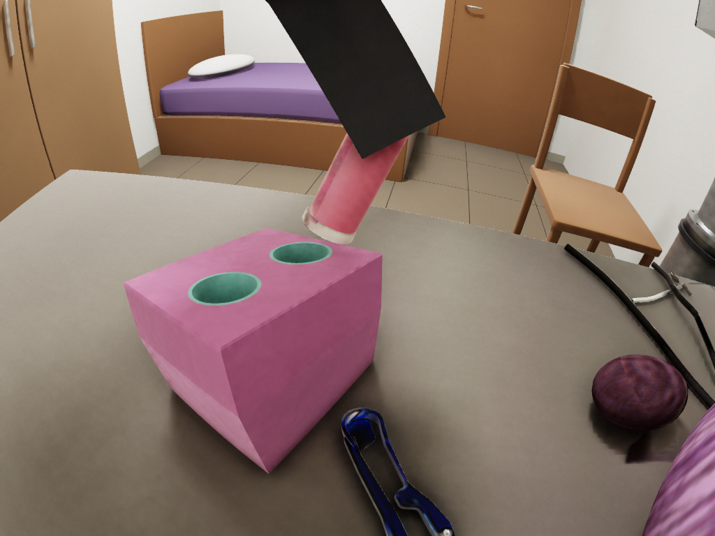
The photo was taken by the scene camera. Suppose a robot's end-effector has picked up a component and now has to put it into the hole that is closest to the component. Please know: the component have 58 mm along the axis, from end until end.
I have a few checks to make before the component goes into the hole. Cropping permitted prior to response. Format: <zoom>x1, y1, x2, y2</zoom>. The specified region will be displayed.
<zoom>230, 120, 420, 310</zoom>
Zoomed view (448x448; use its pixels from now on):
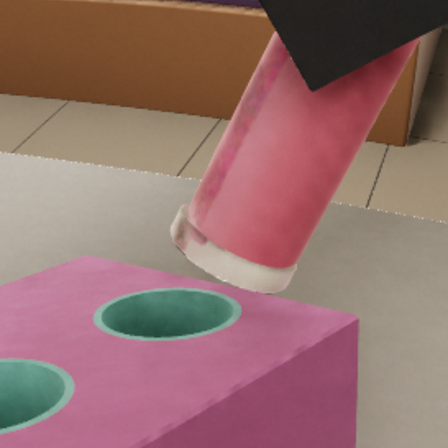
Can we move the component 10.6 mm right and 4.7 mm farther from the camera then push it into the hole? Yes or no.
No. That move goes the wrong way. Tilt the component's tail end 27° left and 7° farther from the camera, pivoting on its leading end. Move the component 10.6 mm left and 4.7 mm farther from the camera. Then guide it straight in.
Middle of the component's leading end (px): (228, 258)
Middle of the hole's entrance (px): (167, 312)
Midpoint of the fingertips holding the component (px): (396, 27)
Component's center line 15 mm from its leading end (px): (268, 177)
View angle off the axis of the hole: 70°
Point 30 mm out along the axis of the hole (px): (156, 137)
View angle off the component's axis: 70°
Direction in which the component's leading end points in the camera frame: [-0.45, 0.80, 0.39]
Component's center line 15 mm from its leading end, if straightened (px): (224, 166)
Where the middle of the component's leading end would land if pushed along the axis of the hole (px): (230, 318)
